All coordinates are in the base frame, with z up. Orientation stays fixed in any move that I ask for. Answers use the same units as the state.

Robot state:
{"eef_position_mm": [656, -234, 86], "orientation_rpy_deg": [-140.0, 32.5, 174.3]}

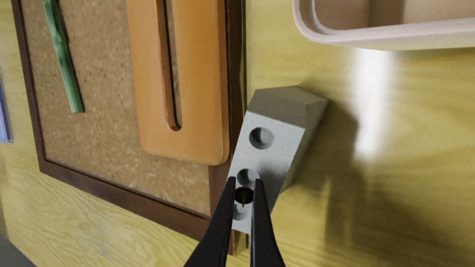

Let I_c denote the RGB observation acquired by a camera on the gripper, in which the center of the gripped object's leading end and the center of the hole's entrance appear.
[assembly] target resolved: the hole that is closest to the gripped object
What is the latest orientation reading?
[-140.0, 32.5, 174.3]
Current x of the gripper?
656
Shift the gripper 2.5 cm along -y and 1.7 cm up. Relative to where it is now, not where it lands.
[0, -25, 17]
